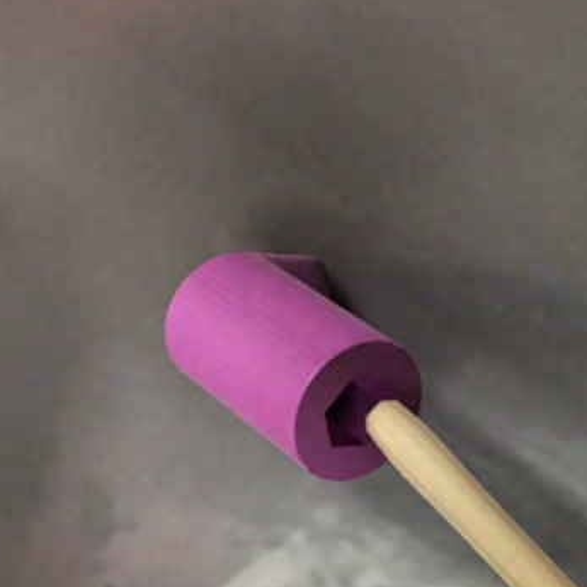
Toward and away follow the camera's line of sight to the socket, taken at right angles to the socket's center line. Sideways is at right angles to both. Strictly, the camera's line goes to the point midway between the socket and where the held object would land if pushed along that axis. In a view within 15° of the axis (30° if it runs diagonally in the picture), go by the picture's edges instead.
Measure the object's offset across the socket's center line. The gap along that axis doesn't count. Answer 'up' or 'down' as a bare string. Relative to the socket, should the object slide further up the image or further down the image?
down
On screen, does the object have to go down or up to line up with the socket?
Down
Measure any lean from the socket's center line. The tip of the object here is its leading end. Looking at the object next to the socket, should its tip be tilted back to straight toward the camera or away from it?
Its tip should be tilted back away from the camera.
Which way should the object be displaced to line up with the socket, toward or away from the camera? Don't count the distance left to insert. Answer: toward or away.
toward
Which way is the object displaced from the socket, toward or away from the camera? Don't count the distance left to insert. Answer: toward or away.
away
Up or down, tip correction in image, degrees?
Down 9.4°
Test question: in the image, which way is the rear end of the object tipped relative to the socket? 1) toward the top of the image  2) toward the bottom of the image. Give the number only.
2
